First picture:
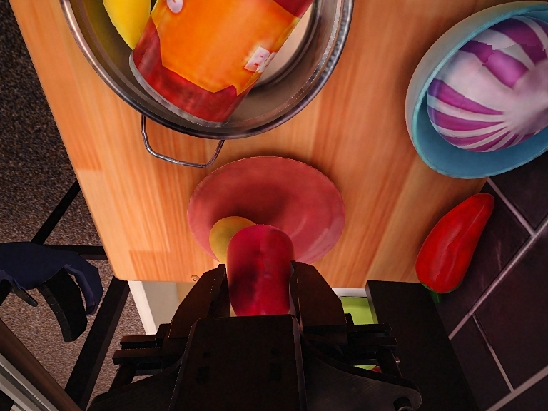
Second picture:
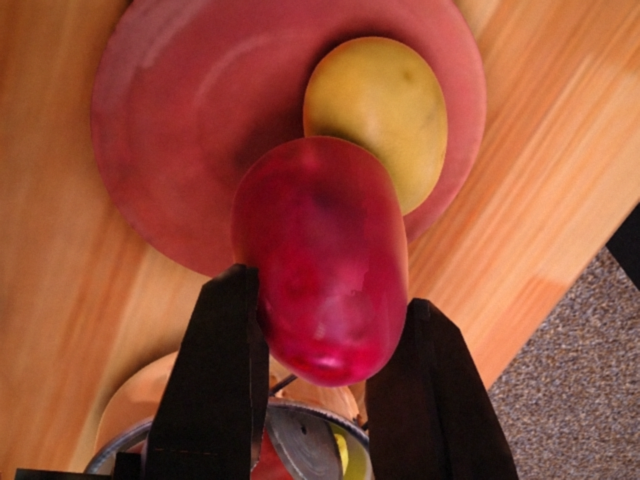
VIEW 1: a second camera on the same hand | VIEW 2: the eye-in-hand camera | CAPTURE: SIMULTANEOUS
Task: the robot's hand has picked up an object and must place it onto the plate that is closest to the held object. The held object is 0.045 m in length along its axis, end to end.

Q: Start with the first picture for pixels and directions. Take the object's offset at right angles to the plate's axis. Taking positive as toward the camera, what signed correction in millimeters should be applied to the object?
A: -4.4 mm

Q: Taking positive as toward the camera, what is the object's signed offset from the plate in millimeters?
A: +4.4 mm

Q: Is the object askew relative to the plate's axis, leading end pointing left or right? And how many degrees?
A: Left, 1°

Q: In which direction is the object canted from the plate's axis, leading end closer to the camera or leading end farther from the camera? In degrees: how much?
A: Farther, 2°

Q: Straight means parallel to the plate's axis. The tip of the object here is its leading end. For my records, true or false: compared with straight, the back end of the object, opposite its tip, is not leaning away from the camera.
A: True
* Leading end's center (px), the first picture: (262, 250)
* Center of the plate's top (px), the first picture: (266, 221)
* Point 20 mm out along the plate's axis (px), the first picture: (266, 245)
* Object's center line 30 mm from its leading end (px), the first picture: (262, 296)
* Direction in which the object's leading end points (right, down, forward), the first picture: [-0.03, -0.63, 0.77]
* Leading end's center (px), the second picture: (310, 213)
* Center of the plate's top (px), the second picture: (293, 133)
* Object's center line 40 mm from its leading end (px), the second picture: (332, 344)
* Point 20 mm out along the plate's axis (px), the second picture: (303, 176)
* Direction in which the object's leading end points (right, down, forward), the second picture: [-0.11, -0.62, 0.78]
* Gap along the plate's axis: 28.1 mm
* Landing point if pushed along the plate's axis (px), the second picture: (295, 150)
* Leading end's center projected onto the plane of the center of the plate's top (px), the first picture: (263, 216)

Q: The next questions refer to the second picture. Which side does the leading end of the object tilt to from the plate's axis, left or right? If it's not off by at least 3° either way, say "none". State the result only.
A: none

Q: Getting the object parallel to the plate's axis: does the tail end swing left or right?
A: Right
